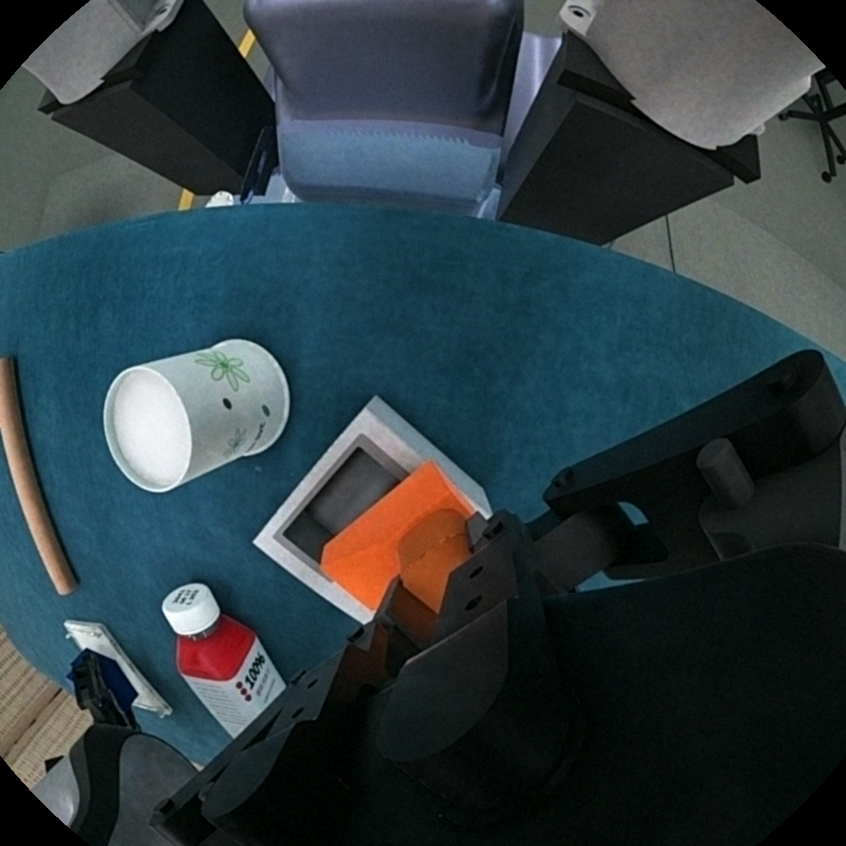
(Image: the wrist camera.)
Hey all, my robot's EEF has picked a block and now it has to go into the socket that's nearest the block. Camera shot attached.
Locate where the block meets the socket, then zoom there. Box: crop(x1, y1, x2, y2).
crop(240, 280, 630, 670)
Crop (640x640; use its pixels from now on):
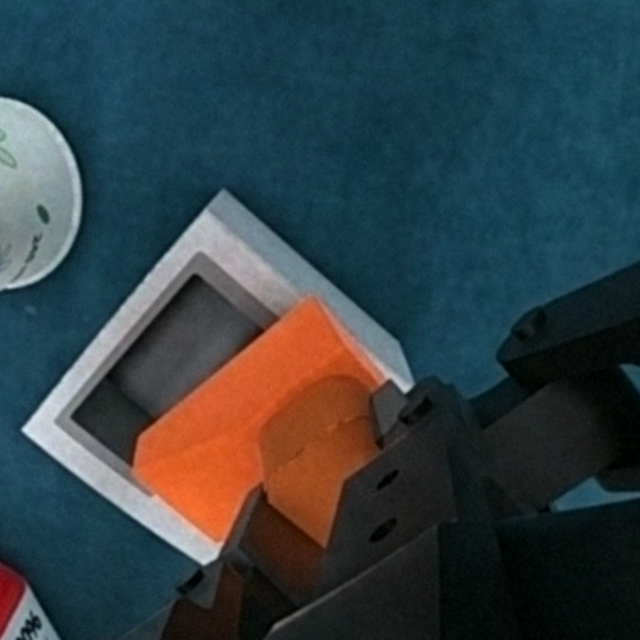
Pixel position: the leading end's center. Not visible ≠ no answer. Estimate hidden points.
[260, 408]
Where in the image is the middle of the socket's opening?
[171, 387]
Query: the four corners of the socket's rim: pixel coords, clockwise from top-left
[194, 271], [288, 350], [153, 483], [68, 417]
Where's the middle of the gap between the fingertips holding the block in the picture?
[353, 480]
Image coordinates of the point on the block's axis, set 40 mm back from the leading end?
[276, 490]
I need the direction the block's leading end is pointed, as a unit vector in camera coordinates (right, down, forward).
[-0.15, -0.18, 0.97]
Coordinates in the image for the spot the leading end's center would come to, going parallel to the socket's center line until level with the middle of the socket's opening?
[263, 384]
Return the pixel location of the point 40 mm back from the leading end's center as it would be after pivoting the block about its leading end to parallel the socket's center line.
[248, 495]
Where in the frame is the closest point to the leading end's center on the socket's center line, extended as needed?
[160, 410]
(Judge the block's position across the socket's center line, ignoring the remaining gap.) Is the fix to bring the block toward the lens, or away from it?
Away from the lens, 10.0 mm.
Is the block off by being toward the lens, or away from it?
Toward the lens, 10.0 mm.
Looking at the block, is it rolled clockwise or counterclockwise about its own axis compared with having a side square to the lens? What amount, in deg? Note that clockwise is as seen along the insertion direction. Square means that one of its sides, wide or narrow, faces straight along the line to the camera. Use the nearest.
Counterclockwise, 31°
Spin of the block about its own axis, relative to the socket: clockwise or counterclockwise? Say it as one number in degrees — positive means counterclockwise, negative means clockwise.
-8
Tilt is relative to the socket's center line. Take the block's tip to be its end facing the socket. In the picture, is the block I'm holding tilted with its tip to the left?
Yes
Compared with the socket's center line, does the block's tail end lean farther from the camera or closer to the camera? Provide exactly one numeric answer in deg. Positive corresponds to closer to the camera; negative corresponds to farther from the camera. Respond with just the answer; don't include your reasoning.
4
